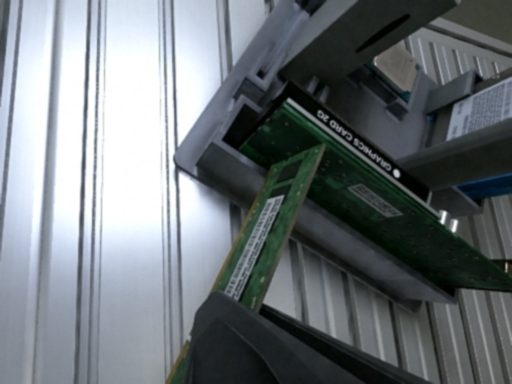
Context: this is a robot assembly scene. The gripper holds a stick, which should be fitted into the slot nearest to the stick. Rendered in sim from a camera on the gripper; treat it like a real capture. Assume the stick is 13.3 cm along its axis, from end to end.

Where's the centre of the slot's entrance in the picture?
[379, 35]
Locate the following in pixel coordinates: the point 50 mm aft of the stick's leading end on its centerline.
[240, 278]
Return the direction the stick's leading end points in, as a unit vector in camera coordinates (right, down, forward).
[0.41, -0.82, 0.41]
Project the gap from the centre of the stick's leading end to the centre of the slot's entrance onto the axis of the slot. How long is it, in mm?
92 mm
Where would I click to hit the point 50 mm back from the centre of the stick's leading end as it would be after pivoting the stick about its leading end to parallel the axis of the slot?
[238, 278]
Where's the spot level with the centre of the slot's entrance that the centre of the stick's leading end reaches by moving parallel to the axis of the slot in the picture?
[361, 16]
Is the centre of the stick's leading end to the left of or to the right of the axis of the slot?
Left
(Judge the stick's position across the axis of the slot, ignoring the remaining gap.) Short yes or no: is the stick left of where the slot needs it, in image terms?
Yes
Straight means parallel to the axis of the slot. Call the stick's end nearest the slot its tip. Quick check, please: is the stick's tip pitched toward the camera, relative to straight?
No
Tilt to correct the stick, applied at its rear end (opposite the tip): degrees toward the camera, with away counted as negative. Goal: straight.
-2°
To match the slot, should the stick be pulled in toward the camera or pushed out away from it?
Pushed out
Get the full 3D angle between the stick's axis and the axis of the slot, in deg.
2 degrees
